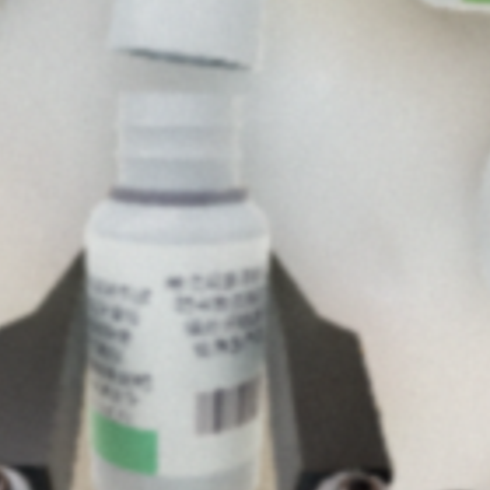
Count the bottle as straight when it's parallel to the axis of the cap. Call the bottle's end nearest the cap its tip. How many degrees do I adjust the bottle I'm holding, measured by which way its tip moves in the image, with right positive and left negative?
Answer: 7.3°
